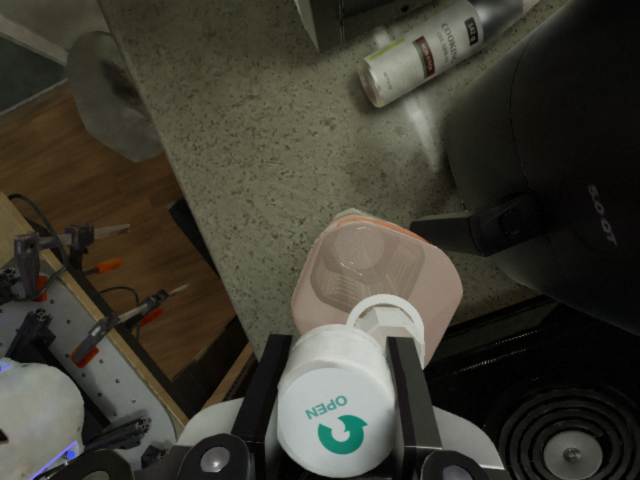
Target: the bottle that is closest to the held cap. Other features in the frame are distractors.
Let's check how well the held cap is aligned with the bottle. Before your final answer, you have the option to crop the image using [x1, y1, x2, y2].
[180, 190, 470, 480]
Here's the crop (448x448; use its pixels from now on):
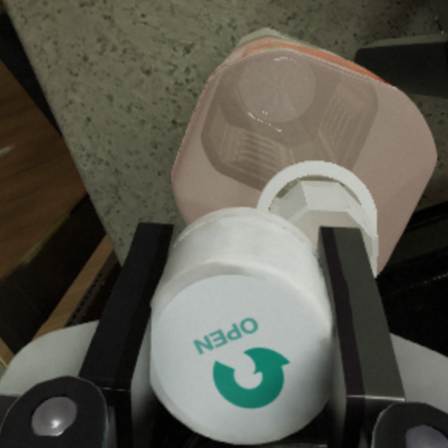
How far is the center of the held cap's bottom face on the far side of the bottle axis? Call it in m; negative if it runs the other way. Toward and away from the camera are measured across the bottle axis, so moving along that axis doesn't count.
-0.0058
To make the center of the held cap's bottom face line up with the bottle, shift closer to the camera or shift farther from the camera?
Farther
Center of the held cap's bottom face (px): [244, 284]
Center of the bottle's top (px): [326, 253]
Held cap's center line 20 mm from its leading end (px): [241, 349]
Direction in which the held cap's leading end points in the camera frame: [0.07, -0.10, 0.99]
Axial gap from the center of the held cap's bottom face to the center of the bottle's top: 0.0224 m
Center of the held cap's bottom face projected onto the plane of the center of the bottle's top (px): [247, 236]
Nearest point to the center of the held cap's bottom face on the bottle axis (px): [340, 307]
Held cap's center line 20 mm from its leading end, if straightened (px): [240, 351]
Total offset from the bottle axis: 0.0186 m
